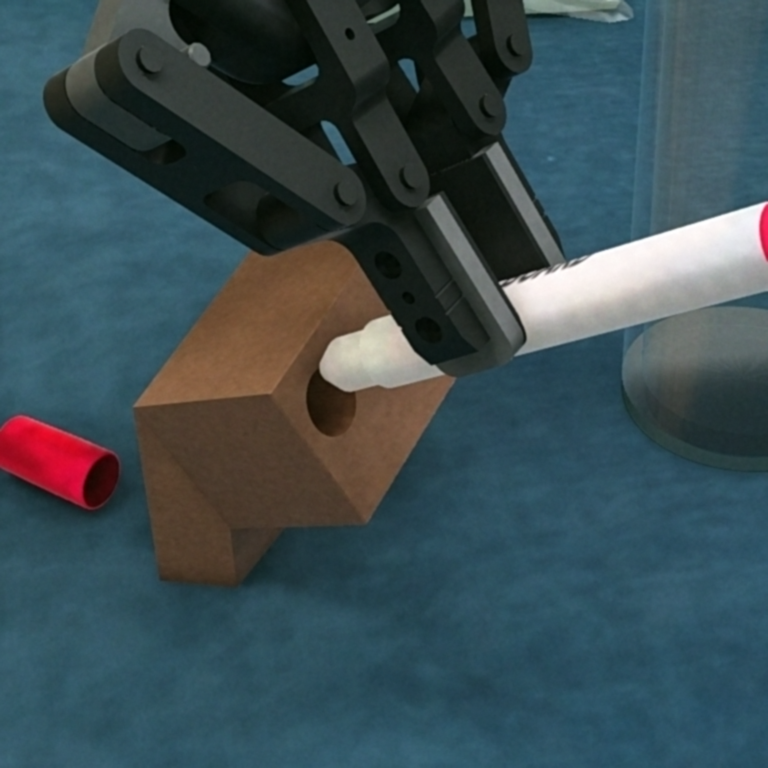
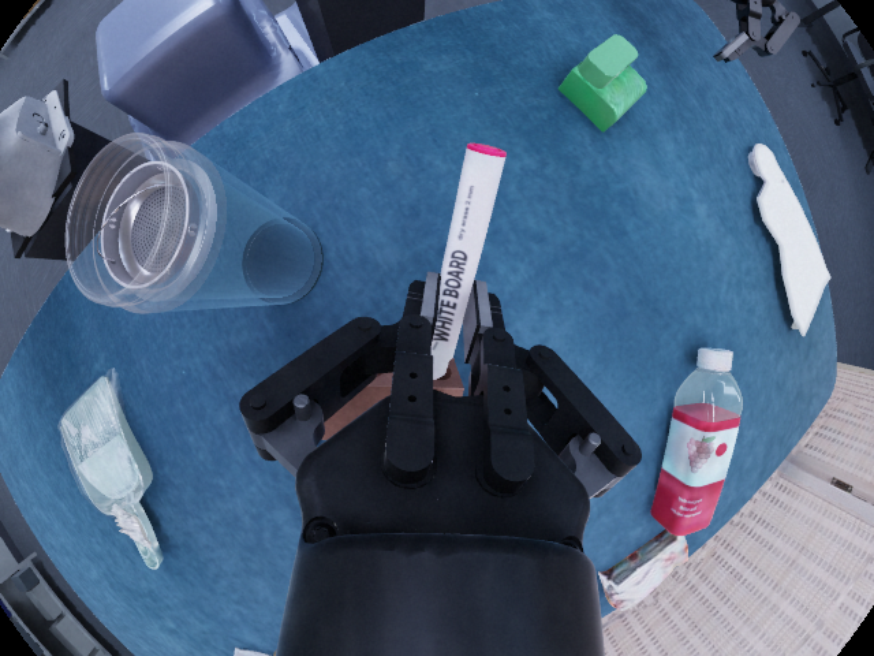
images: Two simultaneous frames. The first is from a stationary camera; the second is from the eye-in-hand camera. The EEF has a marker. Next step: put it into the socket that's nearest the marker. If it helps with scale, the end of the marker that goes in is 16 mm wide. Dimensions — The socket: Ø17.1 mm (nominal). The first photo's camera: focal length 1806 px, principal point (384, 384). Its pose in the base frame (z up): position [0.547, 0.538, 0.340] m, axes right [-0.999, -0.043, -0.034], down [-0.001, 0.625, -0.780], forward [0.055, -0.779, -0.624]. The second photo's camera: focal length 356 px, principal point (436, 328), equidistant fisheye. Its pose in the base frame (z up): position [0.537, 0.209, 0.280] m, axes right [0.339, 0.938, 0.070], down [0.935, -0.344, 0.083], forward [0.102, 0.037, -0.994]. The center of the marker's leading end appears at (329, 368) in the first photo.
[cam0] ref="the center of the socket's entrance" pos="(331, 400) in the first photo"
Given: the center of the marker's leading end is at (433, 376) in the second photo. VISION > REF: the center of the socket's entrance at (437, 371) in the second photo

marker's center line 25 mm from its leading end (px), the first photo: (403, 347)
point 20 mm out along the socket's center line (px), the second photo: (444, 343)
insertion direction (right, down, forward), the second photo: [-0.19, 0.84, 0.51]
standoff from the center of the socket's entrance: 1.2 mm
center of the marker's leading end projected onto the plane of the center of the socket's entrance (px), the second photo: (432, 377)
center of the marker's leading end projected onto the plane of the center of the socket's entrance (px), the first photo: (325, 369)

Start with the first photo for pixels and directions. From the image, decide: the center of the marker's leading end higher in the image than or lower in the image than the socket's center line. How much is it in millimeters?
higher, 7.5 mm

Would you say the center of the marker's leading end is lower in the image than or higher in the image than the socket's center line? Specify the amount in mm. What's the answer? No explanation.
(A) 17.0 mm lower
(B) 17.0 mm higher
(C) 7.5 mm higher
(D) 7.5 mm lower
C

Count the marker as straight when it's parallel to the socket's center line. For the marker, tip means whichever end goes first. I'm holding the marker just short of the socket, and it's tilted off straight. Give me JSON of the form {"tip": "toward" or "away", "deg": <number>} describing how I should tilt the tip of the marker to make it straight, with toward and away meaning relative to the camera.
{"tip": "toward", "deg": 3}

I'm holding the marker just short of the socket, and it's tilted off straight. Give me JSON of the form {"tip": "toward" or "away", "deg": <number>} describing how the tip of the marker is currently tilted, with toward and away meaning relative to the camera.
{"tip": "away", "deg": 3}

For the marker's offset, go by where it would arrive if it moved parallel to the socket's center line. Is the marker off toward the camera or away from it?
toward

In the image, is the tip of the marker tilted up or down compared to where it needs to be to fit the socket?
down
